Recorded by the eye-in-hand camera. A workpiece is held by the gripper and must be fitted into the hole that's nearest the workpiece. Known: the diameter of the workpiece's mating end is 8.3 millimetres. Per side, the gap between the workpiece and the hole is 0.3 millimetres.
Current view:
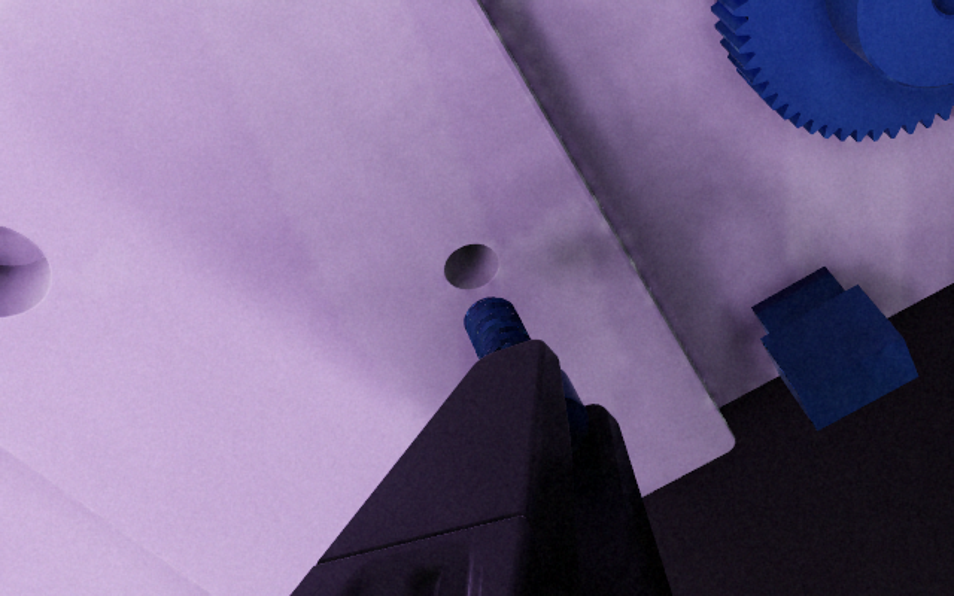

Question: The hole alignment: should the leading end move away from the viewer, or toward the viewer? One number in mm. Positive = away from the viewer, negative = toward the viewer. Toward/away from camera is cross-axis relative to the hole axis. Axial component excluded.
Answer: 0

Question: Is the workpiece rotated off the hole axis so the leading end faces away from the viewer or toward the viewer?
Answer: Away

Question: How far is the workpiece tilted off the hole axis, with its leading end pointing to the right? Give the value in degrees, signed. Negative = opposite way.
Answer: -3.8

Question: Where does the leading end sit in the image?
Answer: [489, 317]

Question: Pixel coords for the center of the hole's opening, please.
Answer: [471, 267]

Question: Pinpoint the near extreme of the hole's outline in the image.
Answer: [464, 246]

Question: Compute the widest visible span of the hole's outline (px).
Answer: 55 px

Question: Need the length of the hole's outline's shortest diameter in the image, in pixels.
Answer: 43 px

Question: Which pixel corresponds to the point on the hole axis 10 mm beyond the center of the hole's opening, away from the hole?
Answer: [484, 304]

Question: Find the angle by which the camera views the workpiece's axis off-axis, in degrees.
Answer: 36.6 degrees

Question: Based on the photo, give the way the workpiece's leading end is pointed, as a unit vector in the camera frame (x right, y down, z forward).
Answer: [-0.25, -0.52, 0.82]

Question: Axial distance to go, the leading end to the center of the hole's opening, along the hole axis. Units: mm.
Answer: 13 mm

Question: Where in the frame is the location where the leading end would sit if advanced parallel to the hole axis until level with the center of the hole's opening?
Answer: [472, 267]
